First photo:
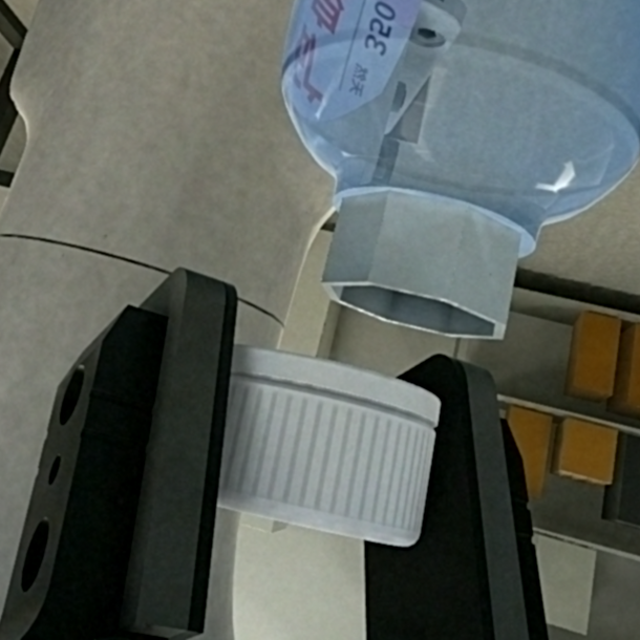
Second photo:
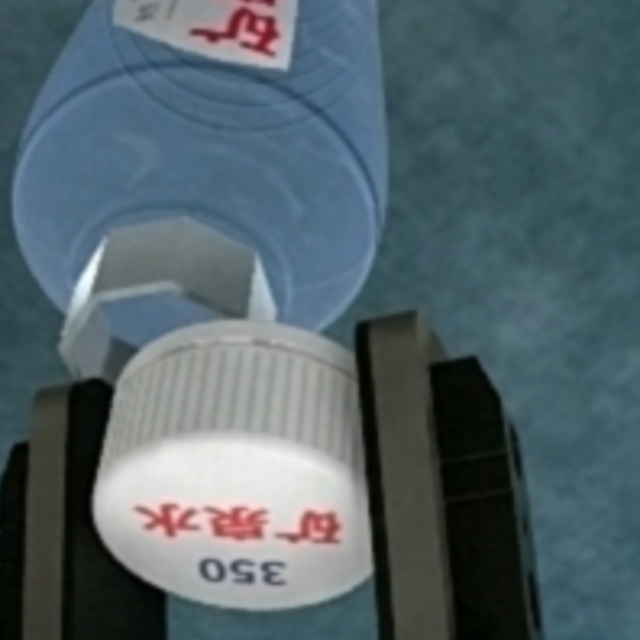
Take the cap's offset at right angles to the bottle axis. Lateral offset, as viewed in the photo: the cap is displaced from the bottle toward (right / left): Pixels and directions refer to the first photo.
Left
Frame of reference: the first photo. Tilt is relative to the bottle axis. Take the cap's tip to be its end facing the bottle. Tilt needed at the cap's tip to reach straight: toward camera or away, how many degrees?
Toward, 2°
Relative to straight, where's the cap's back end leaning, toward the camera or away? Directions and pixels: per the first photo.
It's leaning toward the camera.
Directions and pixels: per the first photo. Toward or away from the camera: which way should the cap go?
Away from the camera
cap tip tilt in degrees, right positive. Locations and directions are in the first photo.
-3
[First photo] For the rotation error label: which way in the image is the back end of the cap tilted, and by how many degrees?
Right, 3°
